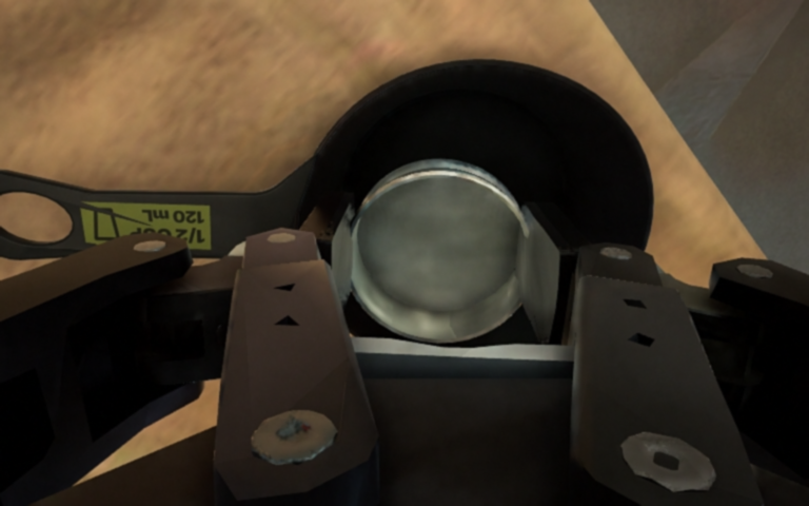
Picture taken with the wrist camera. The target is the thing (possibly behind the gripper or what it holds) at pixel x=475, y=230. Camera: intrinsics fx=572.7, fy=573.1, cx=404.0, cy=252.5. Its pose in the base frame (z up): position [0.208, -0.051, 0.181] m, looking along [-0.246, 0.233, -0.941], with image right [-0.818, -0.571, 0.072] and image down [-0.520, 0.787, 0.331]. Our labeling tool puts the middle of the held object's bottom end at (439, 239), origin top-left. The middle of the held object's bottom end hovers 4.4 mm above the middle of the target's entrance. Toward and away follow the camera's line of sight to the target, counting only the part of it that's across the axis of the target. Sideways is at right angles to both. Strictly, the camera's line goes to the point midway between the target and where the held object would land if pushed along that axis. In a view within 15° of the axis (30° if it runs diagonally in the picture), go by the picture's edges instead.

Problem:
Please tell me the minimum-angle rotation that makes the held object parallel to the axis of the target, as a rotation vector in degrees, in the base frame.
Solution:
[11, -2, 0]
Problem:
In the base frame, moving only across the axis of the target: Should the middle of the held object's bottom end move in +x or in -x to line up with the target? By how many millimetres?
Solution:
-x, 7.5 mm
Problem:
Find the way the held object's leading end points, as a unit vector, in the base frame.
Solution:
[-0.03, -0.19, -0.98]
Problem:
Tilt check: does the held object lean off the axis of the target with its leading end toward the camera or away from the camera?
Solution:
toward
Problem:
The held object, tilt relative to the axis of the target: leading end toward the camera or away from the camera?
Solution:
toward
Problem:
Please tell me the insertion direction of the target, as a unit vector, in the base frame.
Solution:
[0.00, 0.00, -1.00]
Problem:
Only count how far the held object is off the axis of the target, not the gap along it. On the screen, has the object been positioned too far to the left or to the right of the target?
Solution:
It has been positioned too far to the left.
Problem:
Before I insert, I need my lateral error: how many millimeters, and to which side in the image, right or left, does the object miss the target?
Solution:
9.0 mm, left
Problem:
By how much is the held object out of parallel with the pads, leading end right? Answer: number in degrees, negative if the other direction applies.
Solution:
1.5
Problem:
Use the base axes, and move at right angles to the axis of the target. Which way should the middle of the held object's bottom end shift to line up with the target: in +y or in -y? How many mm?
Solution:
-y, 6.2 mm
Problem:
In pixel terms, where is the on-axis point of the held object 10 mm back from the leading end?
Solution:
(439, 258)
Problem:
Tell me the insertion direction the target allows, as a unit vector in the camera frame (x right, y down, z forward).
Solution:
[-0.07, -0.33, 0.94]
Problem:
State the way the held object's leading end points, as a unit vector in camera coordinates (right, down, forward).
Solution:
[0.06, -0.46, 0.89]
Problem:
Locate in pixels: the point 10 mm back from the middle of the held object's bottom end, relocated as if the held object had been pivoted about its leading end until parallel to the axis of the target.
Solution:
(445, 253)
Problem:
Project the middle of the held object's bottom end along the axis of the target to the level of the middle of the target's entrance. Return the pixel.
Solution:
(437, 234)
